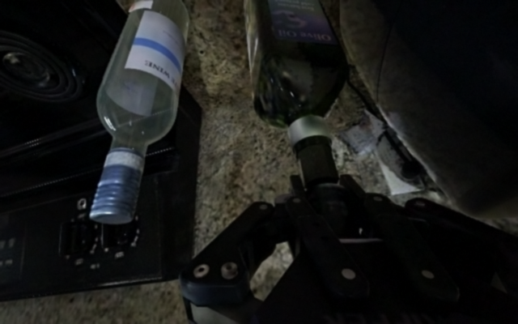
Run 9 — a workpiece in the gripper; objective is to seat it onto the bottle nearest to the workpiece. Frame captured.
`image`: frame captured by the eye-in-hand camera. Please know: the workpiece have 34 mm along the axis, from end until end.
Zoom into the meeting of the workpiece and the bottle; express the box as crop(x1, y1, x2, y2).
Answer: crop(270, 150, 370, 250)
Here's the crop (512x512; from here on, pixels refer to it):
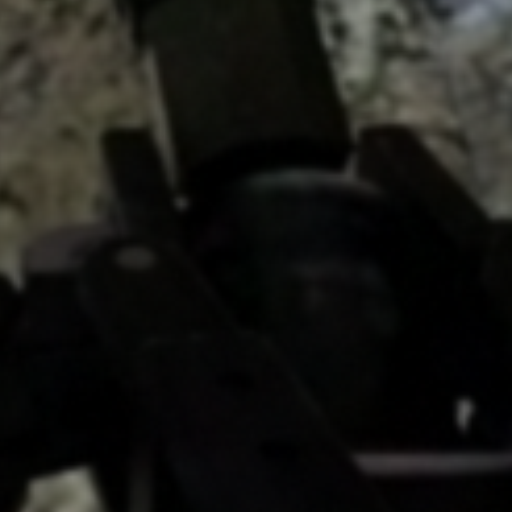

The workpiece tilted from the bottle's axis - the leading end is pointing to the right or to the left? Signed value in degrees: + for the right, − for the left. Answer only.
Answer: 1.2

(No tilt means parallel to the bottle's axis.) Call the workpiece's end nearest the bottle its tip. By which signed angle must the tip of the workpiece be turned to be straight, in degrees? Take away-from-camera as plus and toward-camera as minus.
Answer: -12.7°

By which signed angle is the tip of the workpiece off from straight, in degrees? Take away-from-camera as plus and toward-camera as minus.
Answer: +12.7°
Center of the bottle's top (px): [261, 173]
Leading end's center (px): [278, 241]
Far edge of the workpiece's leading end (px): [292, 299]
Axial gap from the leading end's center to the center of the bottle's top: 11.0 mm
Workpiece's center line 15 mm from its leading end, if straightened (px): [305, 353]
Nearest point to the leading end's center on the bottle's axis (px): [280, 247]
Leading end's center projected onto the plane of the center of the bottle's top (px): [259, 166]
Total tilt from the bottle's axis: 12.8 degrees
